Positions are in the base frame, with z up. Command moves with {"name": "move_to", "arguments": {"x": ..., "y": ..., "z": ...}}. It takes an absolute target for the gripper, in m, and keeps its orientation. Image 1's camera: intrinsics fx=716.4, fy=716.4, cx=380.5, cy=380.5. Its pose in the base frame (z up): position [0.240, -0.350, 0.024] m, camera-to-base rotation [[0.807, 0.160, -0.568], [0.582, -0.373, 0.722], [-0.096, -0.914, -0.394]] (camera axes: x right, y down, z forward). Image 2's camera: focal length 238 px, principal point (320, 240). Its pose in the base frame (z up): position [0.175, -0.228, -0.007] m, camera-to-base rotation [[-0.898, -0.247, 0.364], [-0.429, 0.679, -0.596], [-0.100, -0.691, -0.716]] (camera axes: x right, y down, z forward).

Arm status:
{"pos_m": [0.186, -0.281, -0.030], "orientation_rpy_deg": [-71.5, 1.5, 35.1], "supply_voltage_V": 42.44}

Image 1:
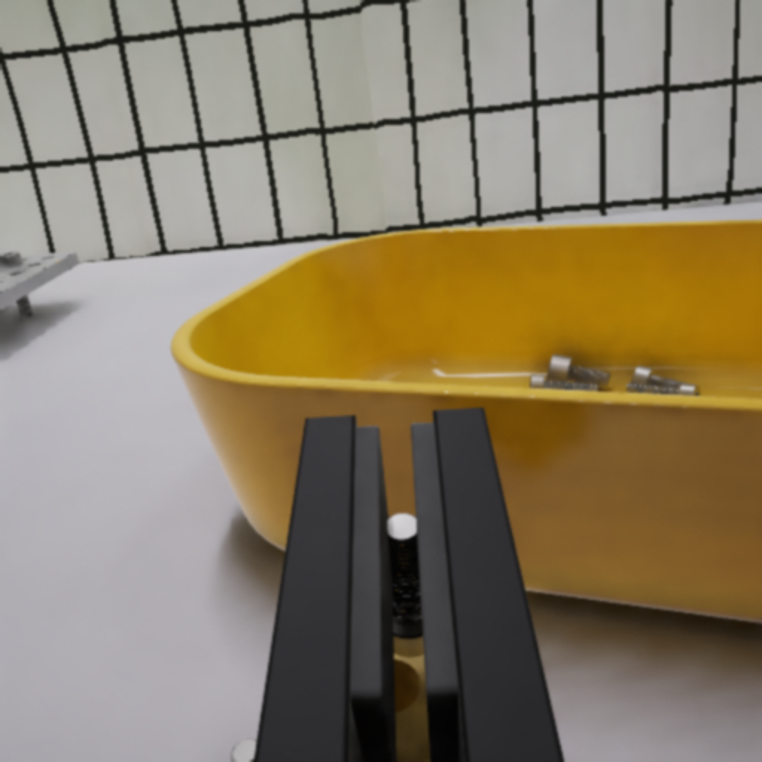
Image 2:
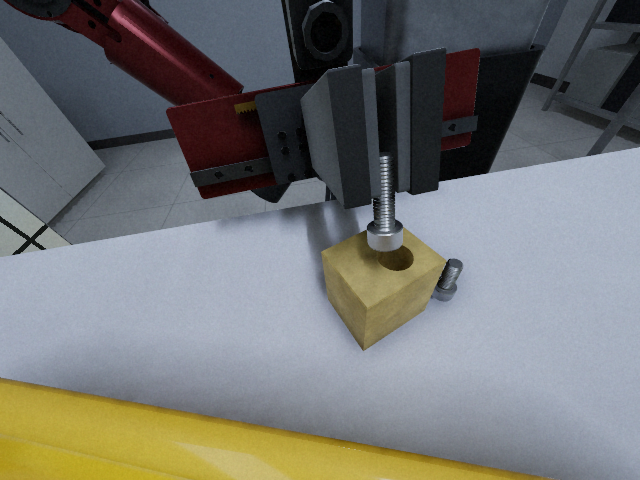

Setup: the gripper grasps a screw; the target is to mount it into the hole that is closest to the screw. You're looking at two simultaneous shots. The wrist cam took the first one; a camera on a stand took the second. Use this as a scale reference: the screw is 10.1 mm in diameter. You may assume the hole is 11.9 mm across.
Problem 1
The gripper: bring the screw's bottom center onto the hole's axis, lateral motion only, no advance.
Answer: {"name": "move_to", "arguments": {"x": 0.183, "y": -0.285, "z": -0.030}}
